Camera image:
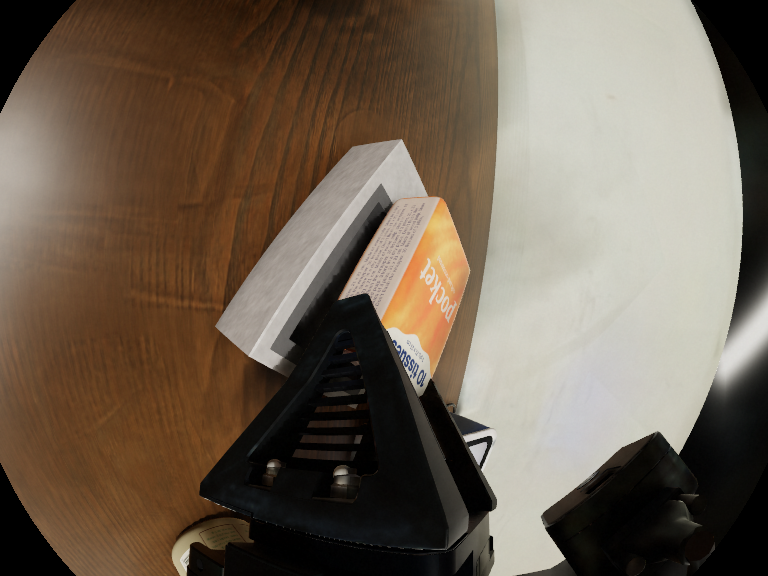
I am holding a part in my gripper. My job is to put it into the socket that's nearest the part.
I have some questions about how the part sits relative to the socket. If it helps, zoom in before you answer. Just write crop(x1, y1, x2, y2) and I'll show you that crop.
crop(100, 120, 500, 520)
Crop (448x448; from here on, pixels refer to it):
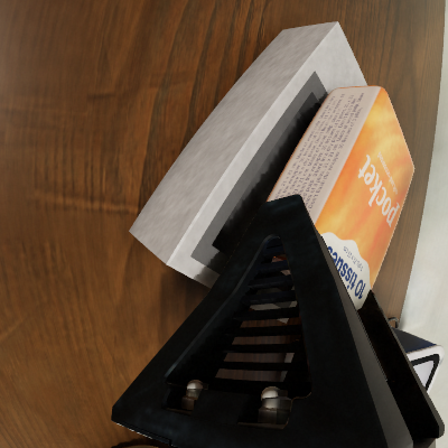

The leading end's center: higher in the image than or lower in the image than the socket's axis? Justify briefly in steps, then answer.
Leading end at [318, 195], socket at [299, 198]
Gap along the axis ≈ 9.6 mm
Pushed straight in, it lands at [300, 190]
Its miss has a component of 8.6 px toward the top of the picture
Scale that way ≈ 2.32 px/mm
Offset = 8.6 / 2.32 = 3.7 mm
Answer: Higher

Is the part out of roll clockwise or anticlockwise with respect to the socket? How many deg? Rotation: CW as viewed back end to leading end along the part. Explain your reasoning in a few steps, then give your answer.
Across its leading end, its midline runs from [280, 270] to [349, 131]
Matched to the socket, that would run from [280, 271] to [349, 131]
So it's rolled about 0°
Answer: 0°

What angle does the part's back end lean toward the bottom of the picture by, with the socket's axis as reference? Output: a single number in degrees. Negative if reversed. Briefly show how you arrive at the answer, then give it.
Leading end at [318, 195]
20 mm back along its center line: [360, 202]
If it were straight, that would be at [359, 205]
The difference has a component of 3.6 px toward the top of the picture
At about 2.64 px/mm, that's 3.6 / 2.64 = 1.4 mm
Its back end leans asin(1.4 / 20) = 4° that way, so its leading end points toward the bottom of the picture
Answer: -4
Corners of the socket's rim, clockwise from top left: [312, 90], [356, 168], [288, 294], [210, 245]
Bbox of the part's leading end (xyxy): [239, 90, 367, 291]
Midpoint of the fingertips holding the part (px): [319, 241]
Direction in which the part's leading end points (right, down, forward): [-0.81, -0.13, 0.58]
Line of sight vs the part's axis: 55°
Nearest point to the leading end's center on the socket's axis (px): [316, 203]
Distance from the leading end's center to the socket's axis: 3.7 mm
